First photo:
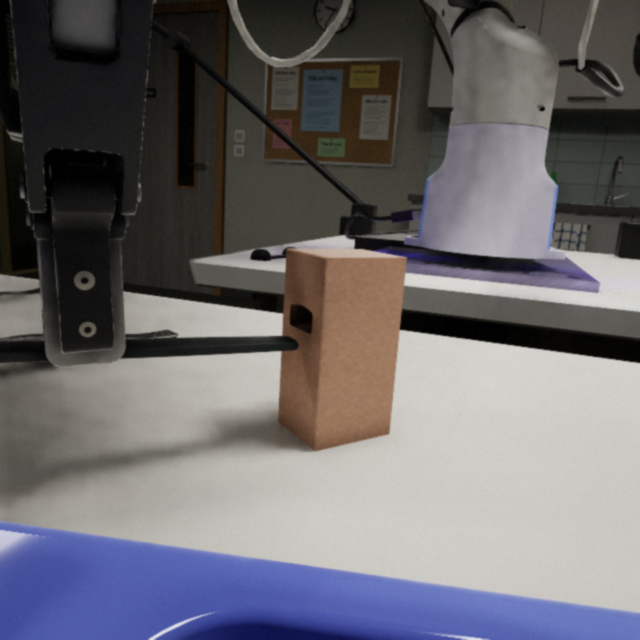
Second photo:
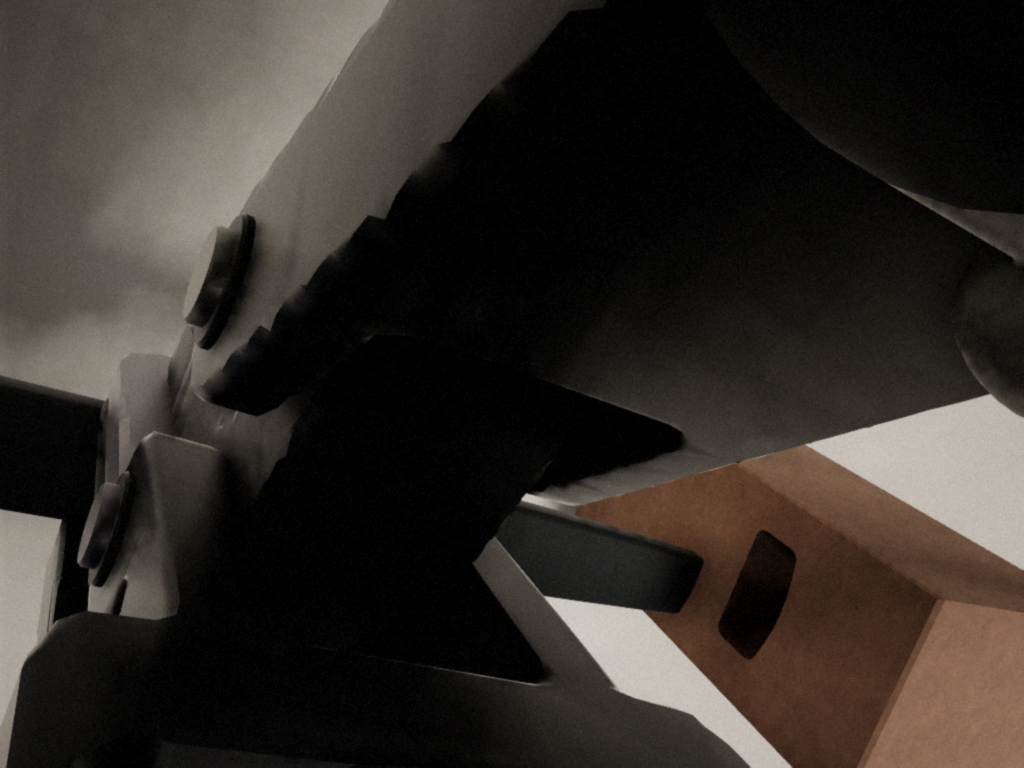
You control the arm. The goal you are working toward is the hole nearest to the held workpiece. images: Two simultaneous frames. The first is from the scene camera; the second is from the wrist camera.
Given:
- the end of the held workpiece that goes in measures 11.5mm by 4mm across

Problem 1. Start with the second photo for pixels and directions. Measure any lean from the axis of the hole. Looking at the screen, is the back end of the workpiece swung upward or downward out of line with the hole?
upward

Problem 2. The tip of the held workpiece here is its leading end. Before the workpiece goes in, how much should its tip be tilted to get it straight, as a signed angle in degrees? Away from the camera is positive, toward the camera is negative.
-4°

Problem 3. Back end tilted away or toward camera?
toward

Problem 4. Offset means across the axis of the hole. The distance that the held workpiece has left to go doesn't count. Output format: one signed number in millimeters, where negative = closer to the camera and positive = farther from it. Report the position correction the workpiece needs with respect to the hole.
-9.6
